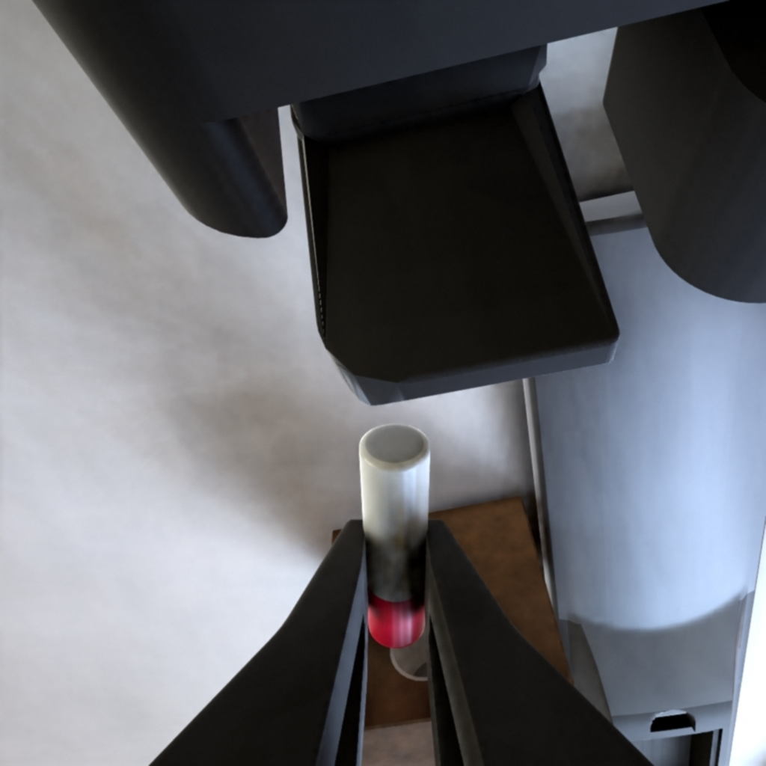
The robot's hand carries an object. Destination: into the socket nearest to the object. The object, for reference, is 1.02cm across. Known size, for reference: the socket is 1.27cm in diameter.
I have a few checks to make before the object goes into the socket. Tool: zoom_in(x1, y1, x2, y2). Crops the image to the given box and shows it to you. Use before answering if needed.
zoom_in(270, 440, 580, 750)
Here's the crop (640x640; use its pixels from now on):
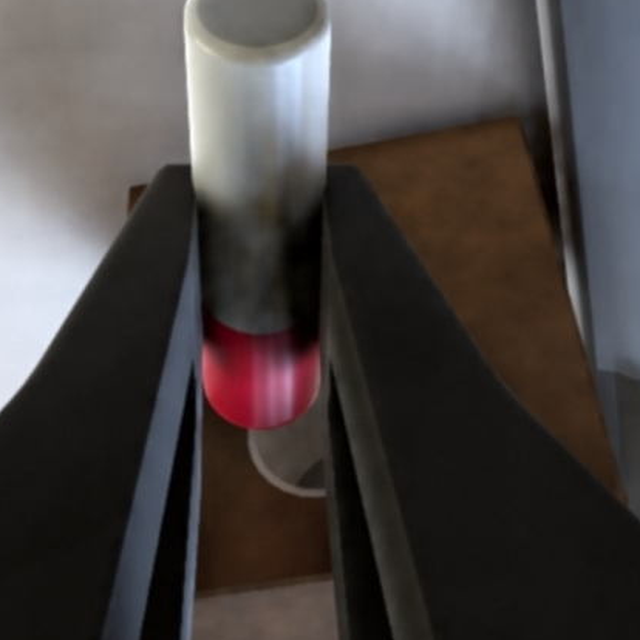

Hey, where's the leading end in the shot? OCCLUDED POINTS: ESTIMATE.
(261, 387)

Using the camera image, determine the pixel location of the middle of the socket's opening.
(322, 424)

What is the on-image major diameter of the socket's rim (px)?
140

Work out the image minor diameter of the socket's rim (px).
119

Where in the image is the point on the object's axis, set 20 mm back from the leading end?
(259, 238)

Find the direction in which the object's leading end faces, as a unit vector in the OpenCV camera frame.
[0.02, 0.82, 0.56]

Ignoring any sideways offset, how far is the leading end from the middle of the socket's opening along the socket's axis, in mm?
6.5 mm

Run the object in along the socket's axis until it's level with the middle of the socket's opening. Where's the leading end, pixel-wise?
(278, 432)

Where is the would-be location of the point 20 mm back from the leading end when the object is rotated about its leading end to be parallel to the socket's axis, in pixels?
(203, 231)

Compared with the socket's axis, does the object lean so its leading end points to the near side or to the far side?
far side

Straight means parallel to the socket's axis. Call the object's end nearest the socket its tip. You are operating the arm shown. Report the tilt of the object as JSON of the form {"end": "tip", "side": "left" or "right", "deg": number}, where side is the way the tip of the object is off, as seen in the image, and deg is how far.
{"end": "tip", "side": "left", "deg": 12}

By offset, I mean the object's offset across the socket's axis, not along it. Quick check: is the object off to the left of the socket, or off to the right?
It's off to the left.

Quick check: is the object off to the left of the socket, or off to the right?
It's off to the left.
